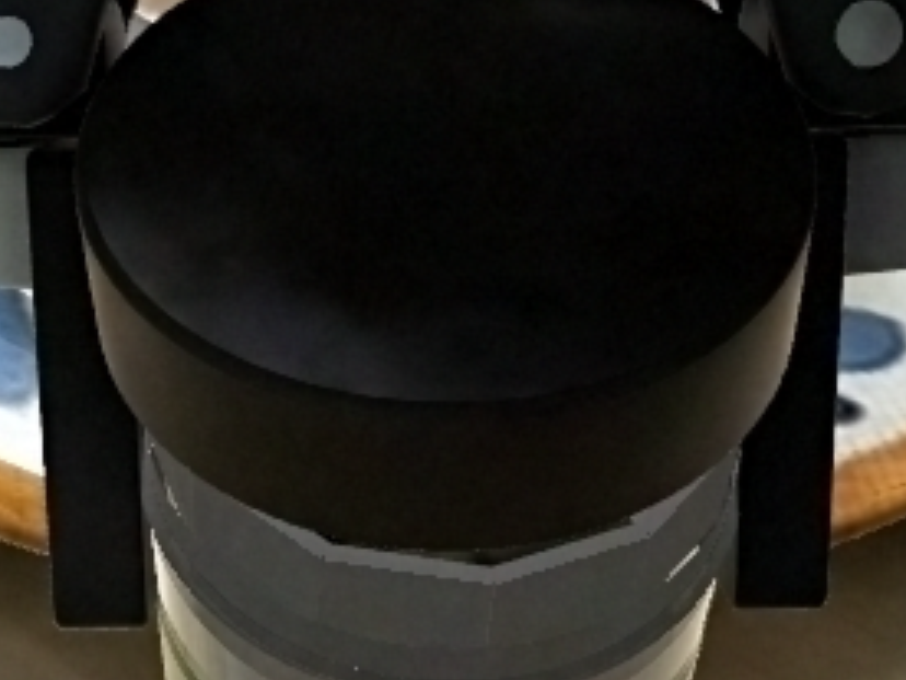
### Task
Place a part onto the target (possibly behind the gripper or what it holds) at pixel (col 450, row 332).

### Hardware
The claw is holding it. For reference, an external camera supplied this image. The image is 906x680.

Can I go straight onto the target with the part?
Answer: Not yet. Tilt the part's back end 3° to the right and 2° toward the viewer, pivoting on its bottom. Shift the part 2.4 mm toward the viewer. Then guide it straight on.
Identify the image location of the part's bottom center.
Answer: (444, 283)
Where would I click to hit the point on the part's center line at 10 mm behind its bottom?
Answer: (446, 179)
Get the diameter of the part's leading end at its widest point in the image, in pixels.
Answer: 698
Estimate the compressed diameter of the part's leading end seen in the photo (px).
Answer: 487
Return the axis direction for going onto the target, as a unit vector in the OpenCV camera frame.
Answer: [-0.04, 0.62, 0.78]
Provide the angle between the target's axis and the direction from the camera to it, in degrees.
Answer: 42
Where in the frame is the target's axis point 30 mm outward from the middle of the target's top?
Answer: (480, 5)
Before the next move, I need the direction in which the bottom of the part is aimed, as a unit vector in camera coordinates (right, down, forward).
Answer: [0.00, 0.66, 0.75]
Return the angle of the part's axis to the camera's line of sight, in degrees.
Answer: 46
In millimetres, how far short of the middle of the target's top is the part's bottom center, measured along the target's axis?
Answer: 2.5 mm
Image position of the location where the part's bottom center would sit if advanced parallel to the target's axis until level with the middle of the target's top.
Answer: (442, 307)
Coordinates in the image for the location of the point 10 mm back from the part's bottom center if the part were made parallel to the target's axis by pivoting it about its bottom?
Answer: (453, 184)
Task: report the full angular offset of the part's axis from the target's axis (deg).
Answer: 4
